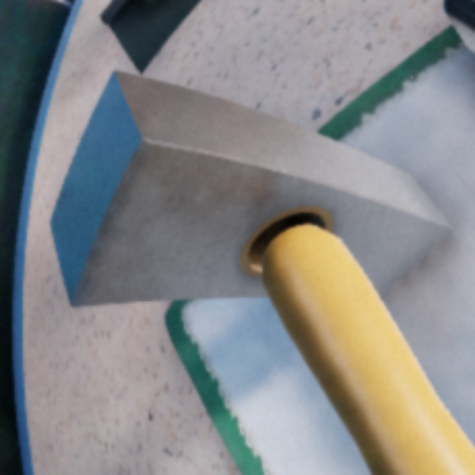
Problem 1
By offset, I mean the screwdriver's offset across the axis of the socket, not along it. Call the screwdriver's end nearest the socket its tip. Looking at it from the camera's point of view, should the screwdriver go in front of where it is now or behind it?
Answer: behind
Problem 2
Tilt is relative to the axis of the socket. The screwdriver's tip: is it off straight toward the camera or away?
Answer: Away, by 3°.
